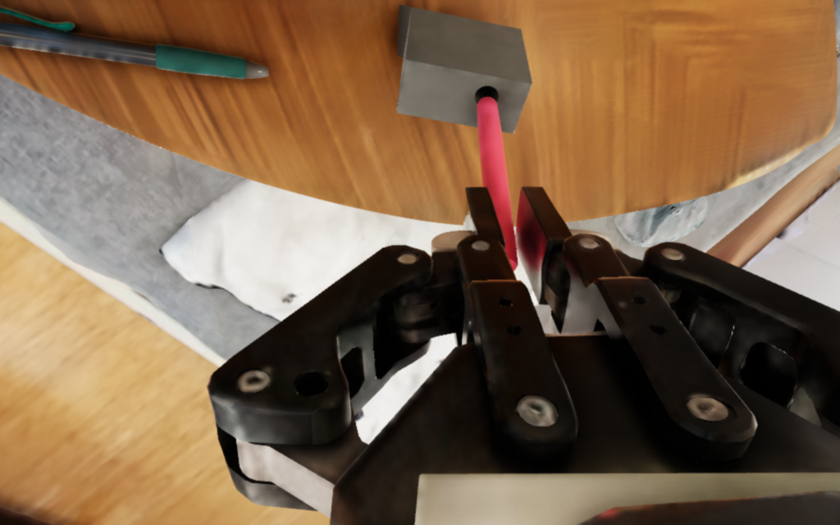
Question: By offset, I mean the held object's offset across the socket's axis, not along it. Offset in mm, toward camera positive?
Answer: -2.4 mm
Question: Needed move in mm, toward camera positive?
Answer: 2.4 mm
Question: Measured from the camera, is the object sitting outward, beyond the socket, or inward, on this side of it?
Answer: Outward
